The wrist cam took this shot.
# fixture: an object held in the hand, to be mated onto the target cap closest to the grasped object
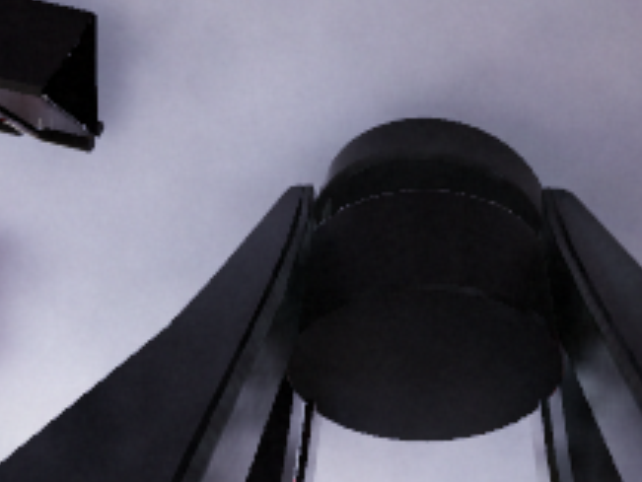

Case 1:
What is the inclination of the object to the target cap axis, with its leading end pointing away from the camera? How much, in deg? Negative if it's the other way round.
-8
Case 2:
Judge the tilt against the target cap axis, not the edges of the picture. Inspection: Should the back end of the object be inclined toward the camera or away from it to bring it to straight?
The back end should be inclined 8° toward the camera.
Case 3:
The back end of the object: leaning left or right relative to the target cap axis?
right
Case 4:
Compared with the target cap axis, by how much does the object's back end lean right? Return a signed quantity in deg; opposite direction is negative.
8
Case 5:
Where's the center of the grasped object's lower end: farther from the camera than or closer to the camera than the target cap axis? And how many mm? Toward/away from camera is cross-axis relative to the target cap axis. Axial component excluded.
0 mm
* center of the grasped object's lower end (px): [423, 273]
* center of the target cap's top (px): [427, 249]
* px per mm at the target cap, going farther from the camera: 5.8
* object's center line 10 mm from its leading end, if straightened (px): [413, 339]
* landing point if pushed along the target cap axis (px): [427, 250]
